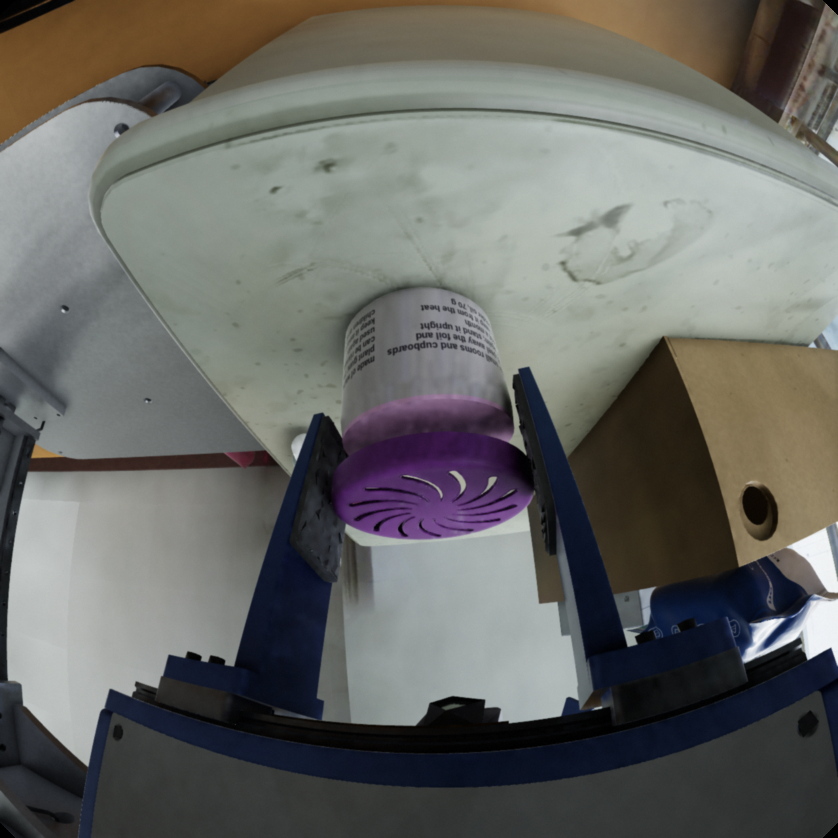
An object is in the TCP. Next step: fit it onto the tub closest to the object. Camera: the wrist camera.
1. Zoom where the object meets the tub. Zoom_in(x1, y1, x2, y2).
zoom_in(220, 230, 580, 590)
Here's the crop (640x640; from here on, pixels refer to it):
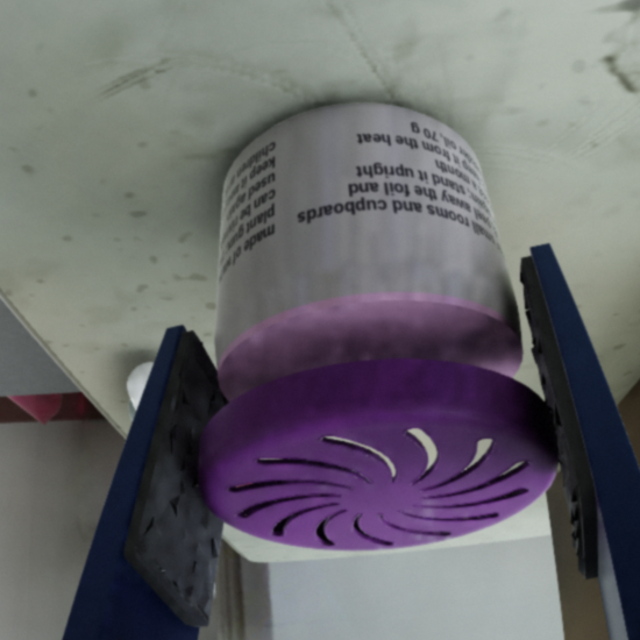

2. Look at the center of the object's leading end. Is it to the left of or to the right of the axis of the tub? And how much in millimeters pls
0 mm

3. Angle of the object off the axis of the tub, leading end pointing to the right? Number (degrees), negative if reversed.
+1

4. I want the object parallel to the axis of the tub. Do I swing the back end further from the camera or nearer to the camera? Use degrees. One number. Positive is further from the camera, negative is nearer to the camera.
+7

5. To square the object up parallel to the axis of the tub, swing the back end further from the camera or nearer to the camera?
Further
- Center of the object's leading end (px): (377, 455)
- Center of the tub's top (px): (371, 378)
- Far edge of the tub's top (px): (376, 430)
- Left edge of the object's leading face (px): (204, 467)
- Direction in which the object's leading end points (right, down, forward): [-0.05, -0.82, 0.57]
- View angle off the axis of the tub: 66°

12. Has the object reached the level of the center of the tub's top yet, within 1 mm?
No
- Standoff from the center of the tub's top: 15 mm
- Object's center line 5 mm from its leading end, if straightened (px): (380, 482)
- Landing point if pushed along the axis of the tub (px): (369, 377)
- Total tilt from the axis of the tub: 7°
